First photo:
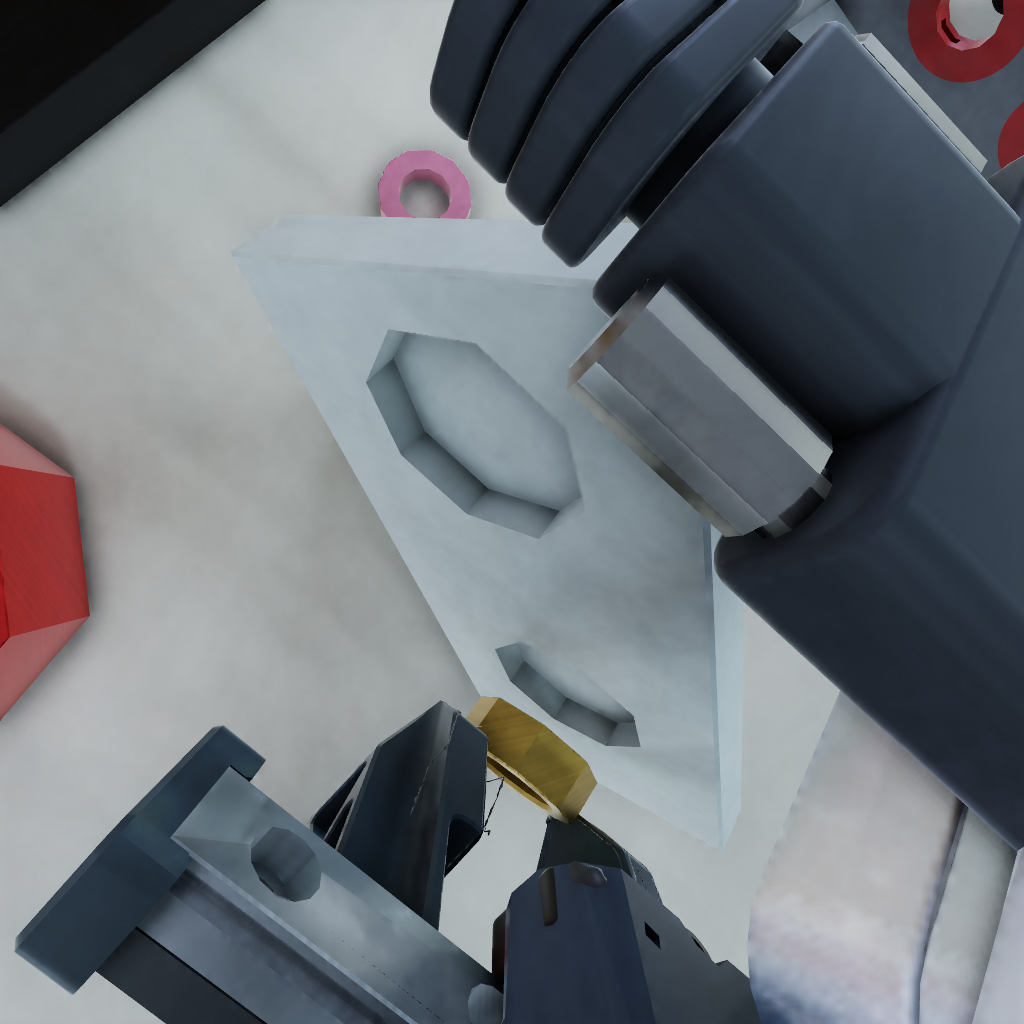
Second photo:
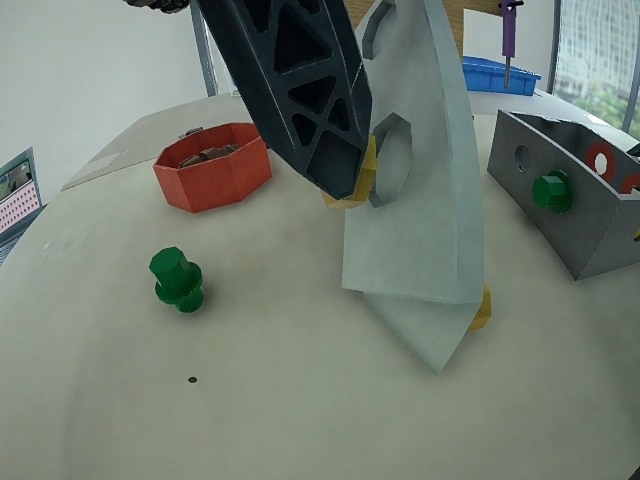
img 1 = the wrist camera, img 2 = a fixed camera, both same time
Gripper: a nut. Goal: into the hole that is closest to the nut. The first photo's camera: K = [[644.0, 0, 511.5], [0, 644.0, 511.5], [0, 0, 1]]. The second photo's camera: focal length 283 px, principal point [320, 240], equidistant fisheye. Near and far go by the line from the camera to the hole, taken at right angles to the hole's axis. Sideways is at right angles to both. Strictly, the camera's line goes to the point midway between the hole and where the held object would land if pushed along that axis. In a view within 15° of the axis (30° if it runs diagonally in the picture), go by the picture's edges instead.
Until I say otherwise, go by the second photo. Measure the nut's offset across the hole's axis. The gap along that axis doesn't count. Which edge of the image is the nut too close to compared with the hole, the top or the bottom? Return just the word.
bottom

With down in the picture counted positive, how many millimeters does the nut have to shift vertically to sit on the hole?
-4.6 mm

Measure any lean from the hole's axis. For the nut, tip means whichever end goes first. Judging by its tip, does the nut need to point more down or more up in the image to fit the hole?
down

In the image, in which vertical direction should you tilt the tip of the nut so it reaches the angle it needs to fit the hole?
Down

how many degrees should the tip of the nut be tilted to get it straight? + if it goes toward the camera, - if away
-1.6°

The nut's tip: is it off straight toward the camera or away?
Toward, by 1.6°.

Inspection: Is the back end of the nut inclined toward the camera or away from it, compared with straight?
The back end is inclined 1.6° away from the camera.
